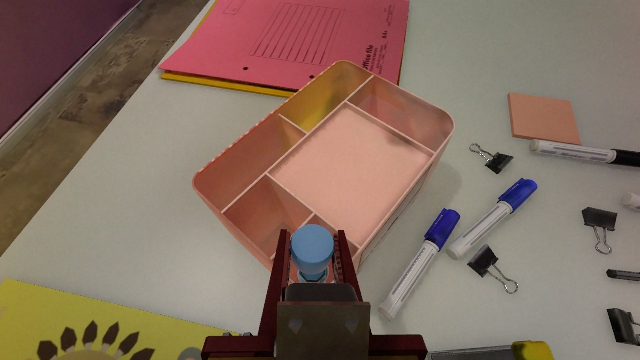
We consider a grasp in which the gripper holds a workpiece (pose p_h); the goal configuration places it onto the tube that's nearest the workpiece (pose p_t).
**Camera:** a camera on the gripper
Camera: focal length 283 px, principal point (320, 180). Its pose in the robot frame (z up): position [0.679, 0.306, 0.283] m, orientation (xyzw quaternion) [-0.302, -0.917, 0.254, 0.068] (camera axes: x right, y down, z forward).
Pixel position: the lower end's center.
(311, 256)
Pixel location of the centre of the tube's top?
(312, 268)
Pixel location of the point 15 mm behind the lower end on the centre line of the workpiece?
(312, 246)
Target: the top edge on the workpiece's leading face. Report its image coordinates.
(311, 239)
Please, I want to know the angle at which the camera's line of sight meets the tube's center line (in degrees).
13
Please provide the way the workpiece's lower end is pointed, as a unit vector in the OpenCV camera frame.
[-0.07, 0.63, 0.77]
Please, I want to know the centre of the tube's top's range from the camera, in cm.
22.0 cm
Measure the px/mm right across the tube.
1.3
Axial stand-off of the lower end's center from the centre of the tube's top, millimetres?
Unclear from nearly end-on: about 6 to 29 mm. A look from the side would help.
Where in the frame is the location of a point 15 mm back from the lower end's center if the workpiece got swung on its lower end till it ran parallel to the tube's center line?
(309, 250)
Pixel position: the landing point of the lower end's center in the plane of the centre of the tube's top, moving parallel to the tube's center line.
(312, 265)
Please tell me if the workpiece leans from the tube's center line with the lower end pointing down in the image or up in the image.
Down
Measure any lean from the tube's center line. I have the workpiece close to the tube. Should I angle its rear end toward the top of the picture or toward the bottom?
Bottom
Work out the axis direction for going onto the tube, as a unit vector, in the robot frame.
[0.00, 0.00, -1.00]
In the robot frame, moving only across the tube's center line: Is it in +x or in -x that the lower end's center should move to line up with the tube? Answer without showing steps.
+x
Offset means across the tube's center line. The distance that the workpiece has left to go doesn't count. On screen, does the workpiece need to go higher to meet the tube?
No
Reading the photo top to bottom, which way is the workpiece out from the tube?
Toward the top
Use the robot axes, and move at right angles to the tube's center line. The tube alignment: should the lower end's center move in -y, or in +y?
+y
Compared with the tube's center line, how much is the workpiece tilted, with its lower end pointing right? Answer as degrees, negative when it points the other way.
-5
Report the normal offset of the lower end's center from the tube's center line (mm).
2.4
